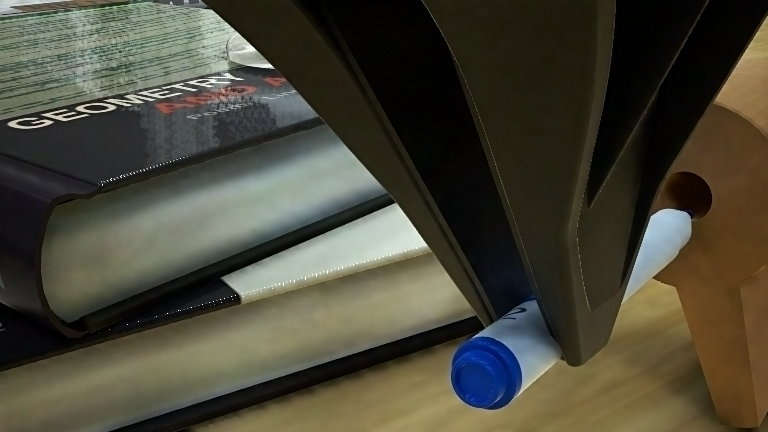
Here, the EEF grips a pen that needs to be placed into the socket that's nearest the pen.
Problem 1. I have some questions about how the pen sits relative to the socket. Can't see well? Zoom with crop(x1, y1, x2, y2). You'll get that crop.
crop(590, 140, 760, 310)
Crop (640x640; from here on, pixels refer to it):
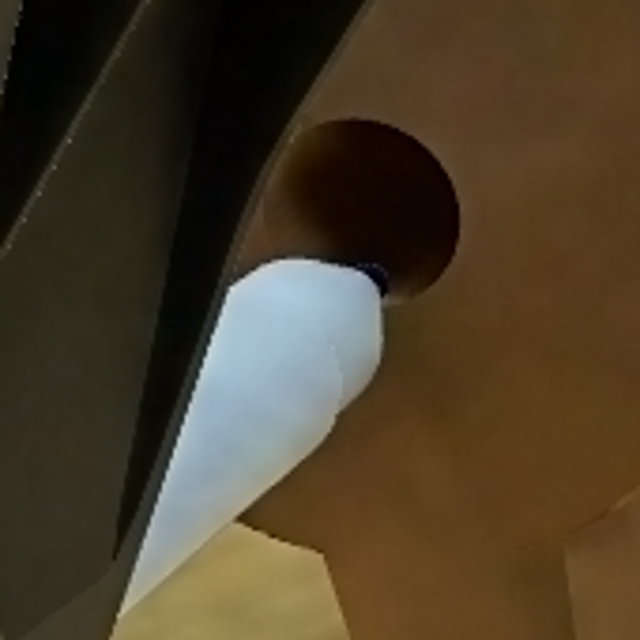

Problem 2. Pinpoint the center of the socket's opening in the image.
(359, 213)

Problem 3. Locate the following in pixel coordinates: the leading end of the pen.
(372, 280)

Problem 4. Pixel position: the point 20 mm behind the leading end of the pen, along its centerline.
(260, 368)

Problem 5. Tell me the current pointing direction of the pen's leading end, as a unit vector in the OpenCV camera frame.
[0.57, -0.24, 0.79]

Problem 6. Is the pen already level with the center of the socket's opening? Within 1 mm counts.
yes

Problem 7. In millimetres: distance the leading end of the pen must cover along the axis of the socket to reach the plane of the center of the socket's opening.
0.6 mm

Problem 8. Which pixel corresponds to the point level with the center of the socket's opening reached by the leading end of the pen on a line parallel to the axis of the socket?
(375, 277)

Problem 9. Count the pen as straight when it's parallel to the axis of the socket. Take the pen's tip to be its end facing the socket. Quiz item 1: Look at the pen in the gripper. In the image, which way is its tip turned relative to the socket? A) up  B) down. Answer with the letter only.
B

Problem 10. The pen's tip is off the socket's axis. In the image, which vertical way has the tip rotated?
Down

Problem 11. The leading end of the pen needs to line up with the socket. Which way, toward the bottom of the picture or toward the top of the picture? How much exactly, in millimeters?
3.6 mm up

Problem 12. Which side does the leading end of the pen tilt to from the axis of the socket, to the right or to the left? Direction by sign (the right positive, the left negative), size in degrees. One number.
-1

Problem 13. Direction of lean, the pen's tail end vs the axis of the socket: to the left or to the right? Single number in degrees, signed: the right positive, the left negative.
1
